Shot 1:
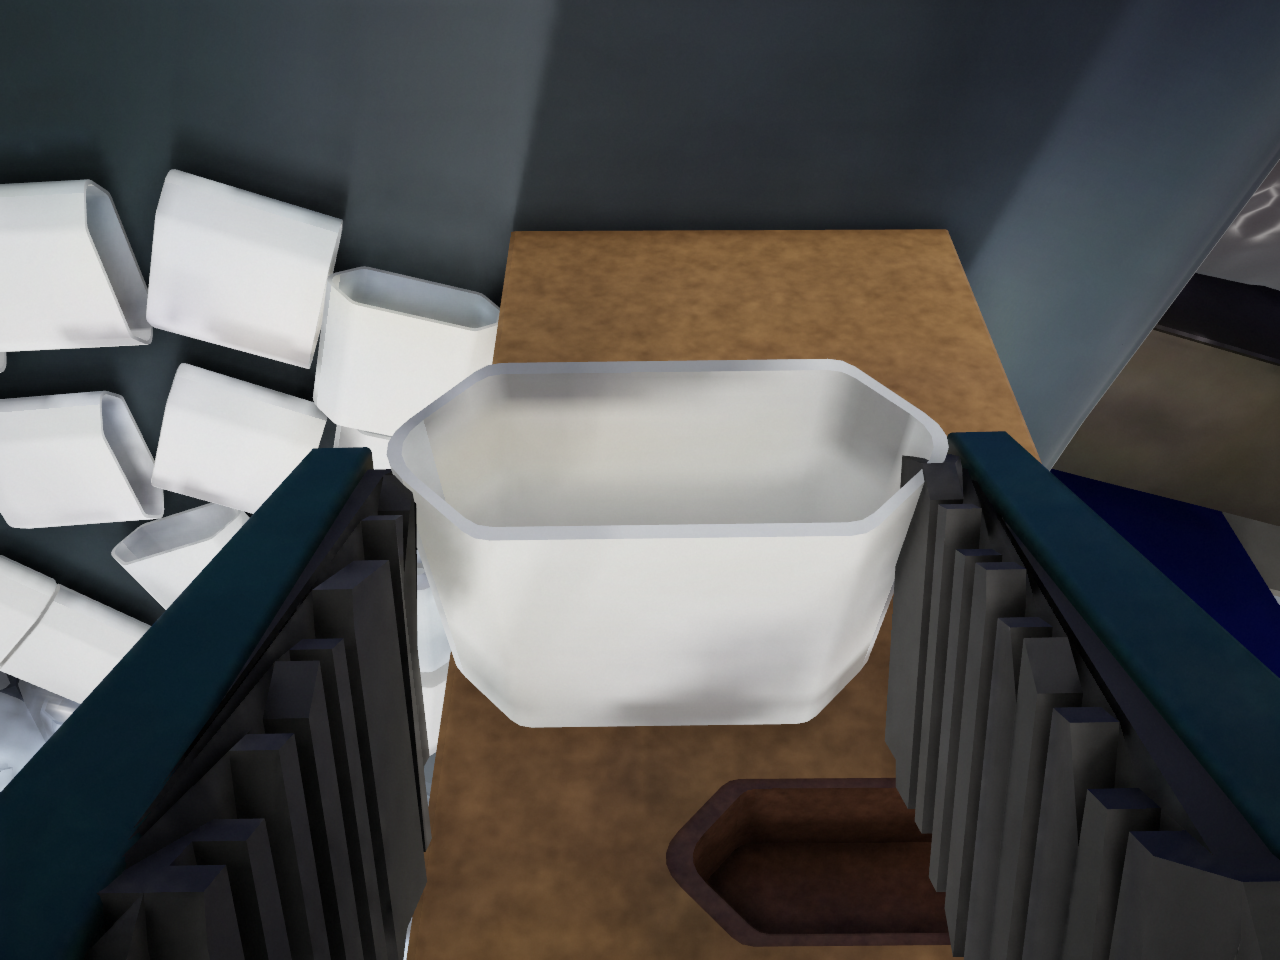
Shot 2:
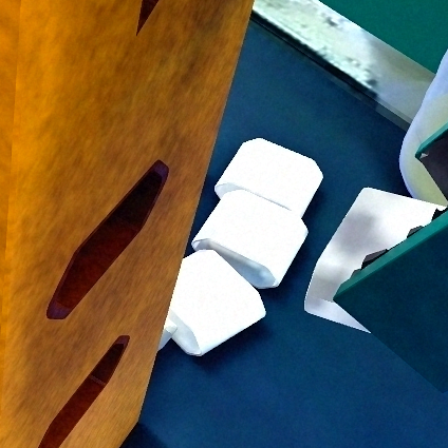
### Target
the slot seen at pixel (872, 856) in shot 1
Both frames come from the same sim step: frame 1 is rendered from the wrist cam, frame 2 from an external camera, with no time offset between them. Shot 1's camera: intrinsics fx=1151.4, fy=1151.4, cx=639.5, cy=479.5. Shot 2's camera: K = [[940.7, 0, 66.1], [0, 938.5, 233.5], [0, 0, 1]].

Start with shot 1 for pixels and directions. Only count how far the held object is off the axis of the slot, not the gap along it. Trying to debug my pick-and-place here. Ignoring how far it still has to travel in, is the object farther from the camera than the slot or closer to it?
Closer
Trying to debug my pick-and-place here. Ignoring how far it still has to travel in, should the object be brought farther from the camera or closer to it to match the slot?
Farther
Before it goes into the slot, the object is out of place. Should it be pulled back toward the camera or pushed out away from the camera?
Pushed out
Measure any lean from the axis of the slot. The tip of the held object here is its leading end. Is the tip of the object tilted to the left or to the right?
The tip is tilted to the left.
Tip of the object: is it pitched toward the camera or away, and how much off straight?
Away, 14°
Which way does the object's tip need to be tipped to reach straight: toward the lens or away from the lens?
Toward the lens, by 14°.
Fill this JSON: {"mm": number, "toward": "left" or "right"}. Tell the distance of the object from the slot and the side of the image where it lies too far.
{"mm": 23, "toward": "left"}
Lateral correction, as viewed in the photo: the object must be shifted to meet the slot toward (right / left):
Right
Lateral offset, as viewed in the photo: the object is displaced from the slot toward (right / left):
Left
